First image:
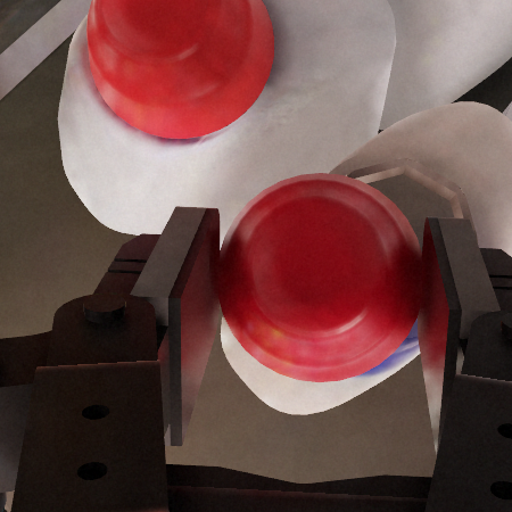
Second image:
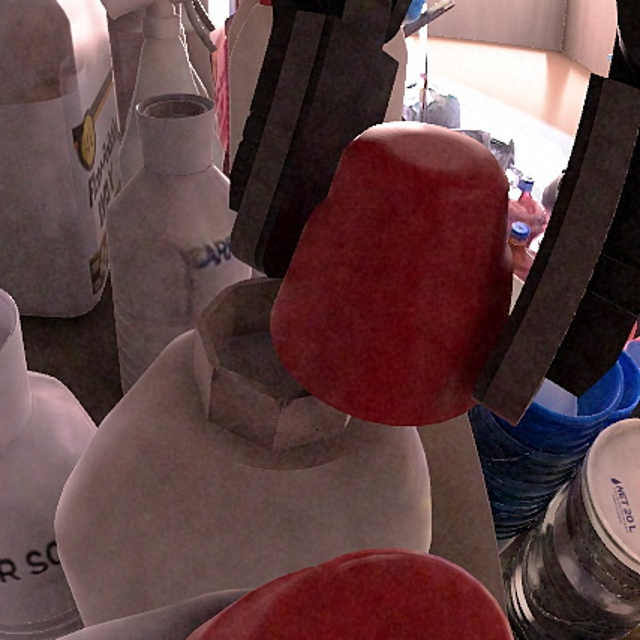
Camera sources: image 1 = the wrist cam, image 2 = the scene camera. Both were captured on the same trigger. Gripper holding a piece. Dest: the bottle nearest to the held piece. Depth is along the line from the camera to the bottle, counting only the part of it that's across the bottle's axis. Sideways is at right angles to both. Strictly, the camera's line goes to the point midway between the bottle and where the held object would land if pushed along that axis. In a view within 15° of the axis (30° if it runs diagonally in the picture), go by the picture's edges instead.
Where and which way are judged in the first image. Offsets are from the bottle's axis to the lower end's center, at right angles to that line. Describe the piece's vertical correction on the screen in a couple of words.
Move it up
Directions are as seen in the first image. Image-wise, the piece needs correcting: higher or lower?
Higher
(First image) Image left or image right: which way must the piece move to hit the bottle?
Image right
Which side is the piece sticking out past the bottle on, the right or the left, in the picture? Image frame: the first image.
left
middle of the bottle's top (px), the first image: [396, 238]
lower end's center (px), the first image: [320, 276]
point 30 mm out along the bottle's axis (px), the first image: [408, 223]
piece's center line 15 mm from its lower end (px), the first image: [317, 272]
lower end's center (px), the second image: [387, 333]
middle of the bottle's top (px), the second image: [289, 328]
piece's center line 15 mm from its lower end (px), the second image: [410, 244]
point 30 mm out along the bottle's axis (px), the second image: [309, 139]
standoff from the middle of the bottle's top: 2.9 mm
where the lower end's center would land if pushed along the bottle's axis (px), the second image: [383, 348]
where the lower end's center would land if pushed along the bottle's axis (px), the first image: [320, 277]
